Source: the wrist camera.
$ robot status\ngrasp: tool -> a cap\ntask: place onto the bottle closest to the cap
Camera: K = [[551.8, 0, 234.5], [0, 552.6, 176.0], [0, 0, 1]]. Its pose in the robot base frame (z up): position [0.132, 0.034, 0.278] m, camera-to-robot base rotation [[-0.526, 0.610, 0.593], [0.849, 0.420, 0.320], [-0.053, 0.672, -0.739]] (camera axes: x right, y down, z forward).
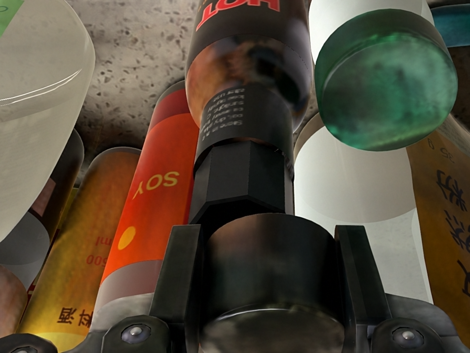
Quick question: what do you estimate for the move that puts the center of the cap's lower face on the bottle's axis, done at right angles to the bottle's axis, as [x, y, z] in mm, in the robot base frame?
[4.9, -6.4, 0.0]
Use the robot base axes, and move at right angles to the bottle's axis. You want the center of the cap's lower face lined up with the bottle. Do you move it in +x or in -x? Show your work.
Move right ≈ -8.0 mm, along [-0.53, 0.85, 0.00]
Move away from the camera ≈ 0.7 mm, along [0.85, 0.53, 0.00]
x: -8.0 × -0.53 + 0.7 × 0.85 = 4.8 mm
Final answer: +x
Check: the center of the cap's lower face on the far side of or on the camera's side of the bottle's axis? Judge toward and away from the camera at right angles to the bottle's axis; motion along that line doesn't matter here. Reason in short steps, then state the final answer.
Leading end at (270, 255), bottle at (240, 232)
Gap along the axis ≈ 7.9 mm
Pushed straight on, it lands at (271, 231)
Its miss has a component of 1.9 px towards the camera
Scale that way ≈ 2.56 px/mm
Offset = 1.9 / 2.56 = 0.7 mm
Final answer: camera's side
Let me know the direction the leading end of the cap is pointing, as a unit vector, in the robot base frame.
[-0.05, -0.06, -1.00]
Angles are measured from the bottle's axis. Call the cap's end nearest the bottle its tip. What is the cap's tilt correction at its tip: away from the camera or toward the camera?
The tip needs 4° away from the camera.
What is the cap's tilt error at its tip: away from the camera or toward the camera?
The tip is off by 4° toward the camera.
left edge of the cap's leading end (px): (203, 253)
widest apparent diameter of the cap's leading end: 134 px
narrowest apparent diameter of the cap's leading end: 79 px
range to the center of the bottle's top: 14.7 cm
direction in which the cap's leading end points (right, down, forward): [0.03, -0.72, 0.69]
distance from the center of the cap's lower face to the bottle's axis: 8.0 mm
